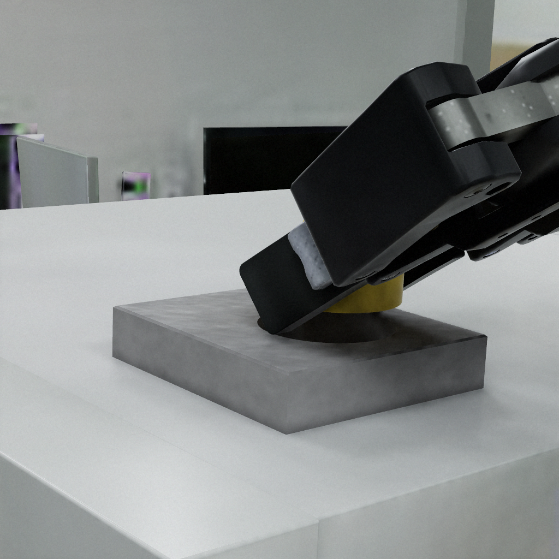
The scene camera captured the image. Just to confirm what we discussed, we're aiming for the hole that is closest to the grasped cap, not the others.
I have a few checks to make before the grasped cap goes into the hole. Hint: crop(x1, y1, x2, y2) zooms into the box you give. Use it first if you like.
crop(160, 150, 480, 470)
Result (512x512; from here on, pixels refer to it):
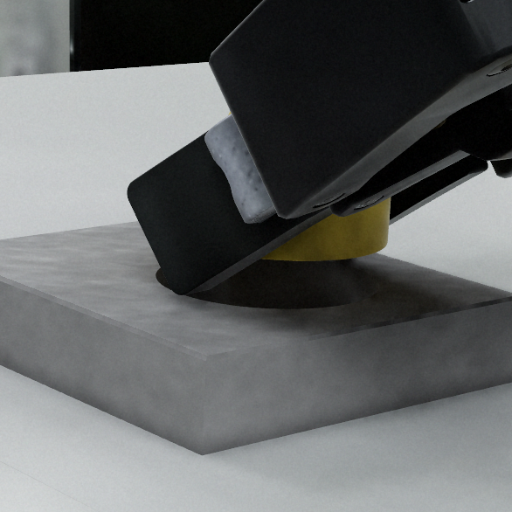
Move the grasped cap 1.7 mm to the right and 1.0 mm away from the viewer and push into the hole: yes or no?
No. That move goes the wrong way. Move the grasped cap 1.7 mm to the left and 1.0 mm away from the viewer. Then guide it straight in.
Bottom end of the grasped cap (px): (279, 236)
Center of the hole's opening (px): (267, 279)
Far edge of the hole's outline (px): (268, 253)
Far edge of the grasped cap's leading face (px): (280, 214)
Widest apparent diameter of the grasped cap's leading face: 216 px
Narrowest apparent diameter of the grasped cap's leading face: 46 px
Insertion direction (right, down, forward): [-0.04, 0.98, 0.21]
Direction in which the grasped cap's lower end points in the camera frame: [-0.05, 0.98, 0.20]
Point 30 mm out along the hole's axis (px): (275, 113)
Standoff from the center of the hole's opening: 8.2 mm
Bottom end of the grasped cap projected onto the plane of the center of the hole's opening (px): (277, 281)
